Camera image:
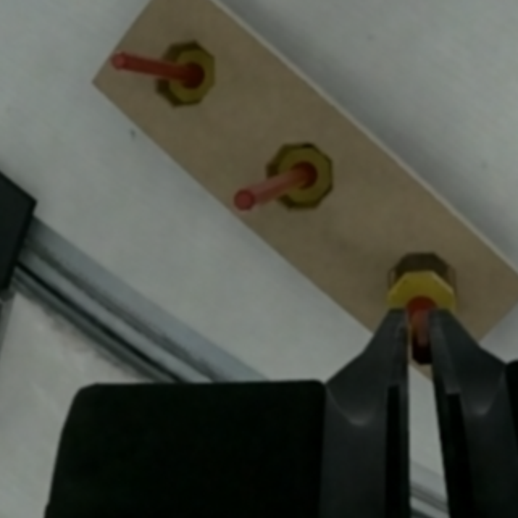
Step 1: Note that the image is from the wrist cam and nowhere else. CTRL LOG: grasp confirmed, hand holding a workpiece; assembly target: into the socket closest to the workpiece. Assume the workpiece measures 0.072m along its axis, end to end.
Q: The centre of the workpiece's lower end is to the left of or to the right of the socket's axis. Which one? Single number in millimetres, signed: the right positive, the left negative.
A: -0.8
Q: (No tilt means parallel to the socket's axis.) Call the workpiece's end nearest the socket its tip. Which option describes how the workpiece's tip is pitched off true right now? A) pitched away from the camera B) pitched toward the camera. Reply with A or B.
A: A
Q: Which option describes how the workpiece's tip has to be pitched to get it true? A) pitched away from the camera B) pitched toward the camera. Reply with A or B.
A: B
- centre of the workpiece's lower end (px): (420, 291)
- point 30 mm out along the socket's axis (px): (423, 308)
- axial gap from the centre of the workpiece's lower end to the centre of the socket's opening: 12.3 mm
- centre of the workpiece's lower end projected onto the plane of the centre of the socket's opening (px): (420, 283)
